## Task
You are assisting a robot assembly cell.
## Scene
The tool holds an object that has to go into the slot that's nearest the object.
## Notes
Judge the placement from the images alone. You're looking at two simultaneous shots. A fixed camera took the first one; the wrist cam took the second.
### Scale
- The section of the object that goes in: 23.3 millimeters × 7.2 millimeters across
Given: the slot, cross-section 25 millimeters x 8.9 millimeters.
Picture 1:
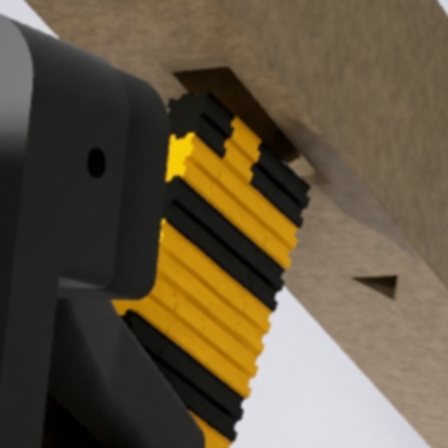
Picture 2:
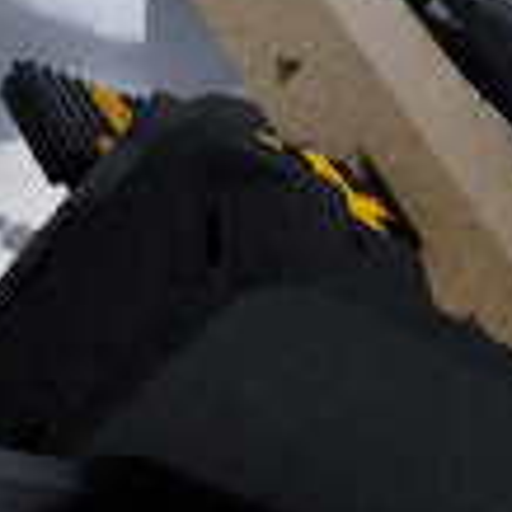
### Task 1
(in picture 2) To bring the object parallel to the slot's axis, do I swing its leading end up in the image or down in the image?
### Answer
Up
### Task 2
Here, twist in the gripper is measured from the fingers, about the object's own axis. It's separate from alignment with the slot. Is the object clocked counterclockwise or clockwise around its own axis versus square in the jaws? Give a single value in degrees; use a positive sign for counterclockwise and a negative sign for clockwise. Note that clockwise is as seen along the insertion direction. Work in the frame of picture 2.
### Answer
+10
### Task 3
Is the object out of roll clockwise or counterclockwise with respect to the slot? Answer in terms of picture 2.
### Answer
Counterclockwise
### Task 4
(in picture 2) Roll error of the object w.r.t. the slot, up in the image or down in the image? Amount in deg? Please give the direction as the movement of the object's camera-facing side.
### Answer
7 degrees up
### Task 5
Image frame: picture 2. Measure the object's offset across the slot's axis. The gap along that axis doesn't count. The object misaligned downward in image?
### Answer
Yes
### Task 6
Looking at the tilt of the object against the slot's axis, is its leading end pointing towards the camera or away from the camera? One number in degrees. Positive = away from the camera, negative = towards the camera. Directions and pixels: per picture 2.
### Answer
+1
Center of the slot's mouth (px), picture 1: (246, 124)
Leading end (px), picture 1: (242, 141)
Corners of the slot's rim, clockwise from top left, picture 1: (170, 72), (228, 66), (318, 174), (262, 178)
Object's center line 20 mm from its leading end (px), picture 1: (199, 273)
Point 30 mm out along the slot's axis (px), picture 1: (187, 321)
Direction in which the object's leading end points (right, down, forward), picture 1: [0.25, -0.88, 0.40]
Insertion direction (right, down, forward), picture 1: [0.22, -0.87, 0.43]
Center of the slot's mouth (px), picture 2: (378, 212)
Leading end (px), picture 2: (367, 213)
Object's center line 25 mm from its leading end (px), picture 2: (275, 187)
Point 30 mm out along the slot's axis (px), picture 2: (265, 188)
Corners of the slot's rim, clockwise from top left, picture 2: (362, 149), (425, 244), (395, 277), (335, 182)
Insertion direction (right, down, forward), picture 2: [0.72, 0.25, 0.65]
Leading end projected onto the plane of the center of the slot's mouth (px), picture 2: (378, 215)
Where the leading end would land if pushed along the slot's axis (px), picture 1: (248, 122)
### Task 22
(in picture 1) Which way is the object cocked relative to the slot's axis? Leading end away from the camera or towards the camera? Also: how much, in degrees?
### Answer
2 degrees towards
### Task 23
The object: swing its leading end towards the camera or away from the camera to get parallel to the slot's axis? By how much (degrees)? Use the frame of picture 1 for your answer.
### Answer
2 degrees away
